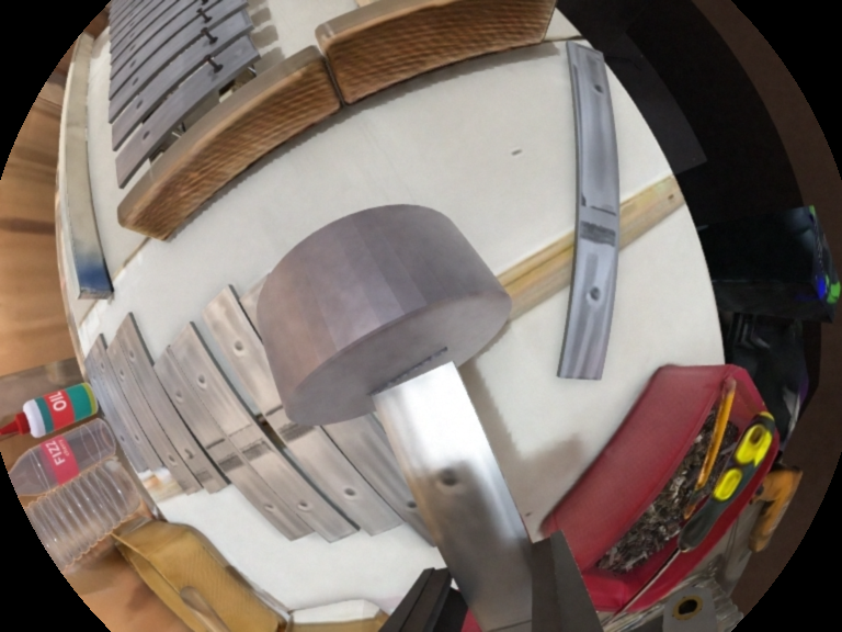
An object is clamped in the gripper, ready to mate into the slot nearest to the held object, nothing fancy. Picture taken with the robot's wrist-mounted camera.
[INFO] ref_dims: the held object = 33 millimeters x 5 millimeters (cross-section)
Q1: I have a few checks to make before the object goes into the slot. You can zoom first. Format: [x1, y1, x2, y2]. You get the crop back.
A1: [320, 222, 730, 632]
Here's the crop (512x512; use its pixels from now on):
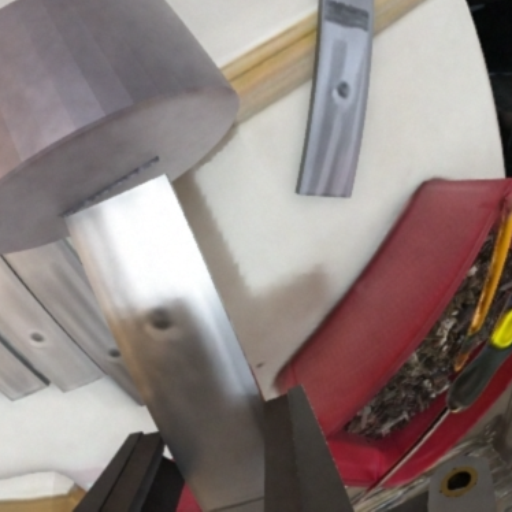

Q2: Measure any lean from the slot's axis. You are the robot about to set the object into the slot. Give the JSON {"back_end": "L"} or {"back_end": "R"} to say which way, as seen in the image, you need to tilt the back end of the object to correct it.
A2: {"back_end": "R"}

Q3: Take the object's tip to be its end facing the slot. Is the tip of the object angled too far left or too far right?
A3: Too far right

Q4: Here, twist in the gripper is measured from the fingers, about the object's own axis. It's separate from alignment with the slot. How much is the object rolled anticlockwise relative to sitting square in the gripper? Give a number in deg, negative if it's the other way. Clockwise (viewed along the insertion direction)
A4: -5

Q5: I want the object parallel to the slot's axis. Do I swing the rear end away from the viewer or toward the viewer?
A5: Toward

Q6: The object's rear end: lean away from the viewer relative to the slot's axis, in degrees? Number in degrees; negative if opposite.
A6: 6

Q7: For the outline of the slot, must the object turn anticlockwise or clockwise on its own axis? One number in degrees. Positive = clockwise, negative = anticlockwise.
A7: 1

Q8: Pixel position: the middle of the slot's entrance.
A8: [108, 188]

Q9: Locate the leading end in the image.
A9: [115, 197]

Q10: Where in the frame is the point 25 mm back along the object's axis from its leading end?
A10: [148, 276]

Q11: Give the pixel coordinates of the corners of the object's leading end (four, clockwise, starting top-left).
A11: [62, 218], [165, 173], [168, 174], [69, 217]

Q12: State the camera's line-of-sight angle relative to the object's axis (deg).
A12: 83

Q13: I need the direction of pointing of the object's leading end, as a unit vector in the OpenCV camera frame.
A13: [-0.38, -0.88, 0.29]

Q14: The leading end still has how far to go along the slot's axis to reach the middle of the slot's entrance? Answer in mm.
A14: 3.1 mm

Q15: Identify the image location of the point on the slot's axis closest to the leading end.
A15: [113, 197]

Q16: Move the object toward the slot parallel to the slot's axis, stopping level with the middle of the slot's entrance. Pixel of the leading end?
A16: [110, 188]

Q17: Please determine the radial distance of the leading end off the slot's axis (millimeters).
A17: 0.8
